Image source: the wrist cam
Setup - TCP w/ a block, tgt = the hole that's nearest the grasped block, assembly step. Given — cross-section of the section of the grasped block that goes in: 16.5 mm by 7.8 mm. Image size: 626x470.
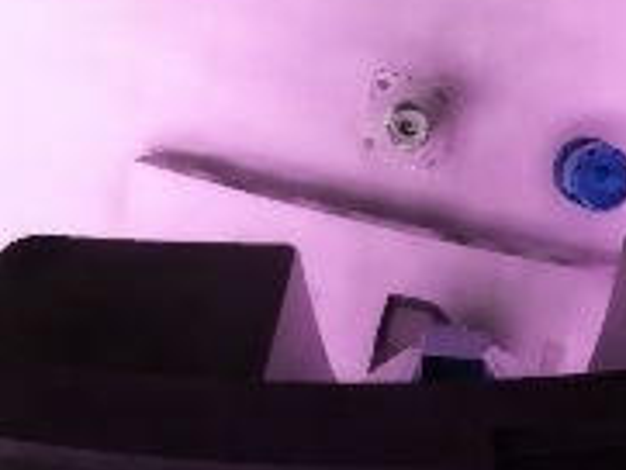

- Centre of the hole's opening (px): [410, 353]
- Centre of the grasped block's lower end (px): [449, 363]
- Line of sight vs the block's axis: 20°
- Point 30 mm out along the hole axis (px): [418, 410]
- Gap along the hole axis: 1.5 mm
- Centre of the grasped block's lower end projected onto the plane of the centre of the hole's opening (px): [448, 360]
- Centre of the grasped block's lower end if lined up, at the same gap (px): [410, 355]
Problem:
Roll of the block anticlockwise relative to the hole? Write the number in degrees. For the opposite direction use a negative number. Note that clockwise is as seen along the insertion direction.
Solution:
9
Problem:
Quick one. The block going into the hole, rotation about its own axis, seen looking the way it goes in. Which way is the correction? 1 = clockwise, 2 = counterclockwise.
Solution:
1
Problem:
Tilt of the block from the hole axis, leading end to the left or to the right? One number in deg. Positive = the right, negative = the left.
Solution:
4
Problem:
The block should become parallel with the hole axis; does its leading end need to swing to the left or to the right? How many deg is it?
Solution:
4° left
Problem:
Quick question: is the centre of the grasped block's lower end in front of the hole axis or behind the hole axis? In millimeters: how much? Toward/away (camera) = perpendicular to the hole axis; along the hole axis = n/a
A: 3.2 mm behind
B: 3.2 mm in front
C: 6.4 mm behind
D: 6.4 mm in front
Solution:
A
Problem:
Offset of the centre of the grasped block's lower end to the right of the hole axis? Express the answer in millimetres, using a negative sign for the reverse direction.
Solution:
7.2
